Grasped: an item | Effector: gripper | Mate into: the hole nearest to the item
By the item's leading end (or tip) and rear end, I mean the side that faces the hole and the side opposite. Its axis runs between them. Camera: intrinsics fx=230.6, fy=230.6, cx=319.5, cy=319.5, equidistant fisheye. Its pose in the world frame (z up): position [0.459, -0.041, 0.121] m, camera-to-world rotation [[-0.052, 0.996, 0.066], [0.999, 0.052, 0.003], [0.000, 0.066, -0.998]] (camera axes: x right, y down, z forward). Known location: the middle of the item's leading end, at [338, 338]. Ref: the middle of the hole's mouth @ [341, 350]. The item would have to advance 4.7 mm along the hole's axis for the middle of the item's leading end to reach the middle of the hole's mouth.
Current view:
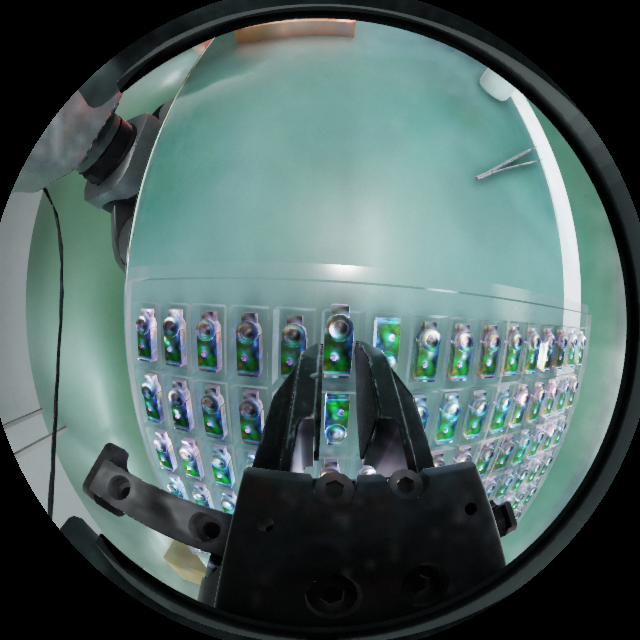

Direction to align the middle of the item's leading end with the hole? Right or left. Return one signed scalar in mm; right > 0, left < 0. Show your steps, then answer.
Leading end at [338, 338], hole at [341, 350]
Gap along the axis ≈ 4.7 mm
Pushed straight in, it lands at [337, 337]
Its miss has a component of 4.7 px left
Scale that way ≈ 2.03 px/mm
Offset = 4.7 / 2.03 = 2.3 mm
So: 2.3
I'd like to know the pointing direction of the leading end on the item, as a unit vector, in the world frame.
[-0.08, 0.02, -1.00]
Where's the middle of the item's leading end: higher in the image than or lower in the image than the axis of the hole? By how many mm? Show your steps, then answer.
Leading end at [338, 338], hole at [341, 350]
Gap along the axis ≈ 4.7 mm
Pushed straight in, it lands at [337, 337]
Its miss has a component of 13.5 px toward the top of the picture
Scale that way ≈ 2.0 px/mm
Offset = 13.5 / 2.0 = 6.8 mm
So: 6.8 mm higher
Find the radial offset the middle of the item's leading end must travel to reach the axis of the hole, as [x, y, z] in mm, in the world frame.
[6.6, 2.7, 0.0]
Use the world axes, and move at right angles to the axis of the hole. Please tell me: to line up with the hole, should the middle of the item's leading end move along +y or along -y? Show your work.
Move right ≈ 2.3 mm, along [-0.05, 1.00, 0.00]
Move toward the bottom of the picture ≈ 6.7 mm, along [1.00, 0.05, 0.00]
y: 2.3 × 1.0 + 6.7 × 0.05 = 2.6 mm
So: +y
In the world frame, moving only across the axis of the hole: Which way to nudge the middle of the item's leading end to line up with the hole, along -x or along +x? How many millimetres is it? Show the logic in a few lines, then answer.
Move right ≈ 2.3 mm, along [-0.05, 1.00, 0.00]
Move toward the bottom of the picture ≈ 6.7 mm, along [1.00, 0.05, 0.00]
x: 2.3 × -0.05 + 6.7 × 1.0 = 6.6 mm
So: 6.6 mm +x
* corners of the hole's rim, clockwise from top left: [322, 308], [366, 310], [359, 390], [318, 388]
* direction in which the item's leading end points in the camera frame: [0.02, -0.15, 0.99]
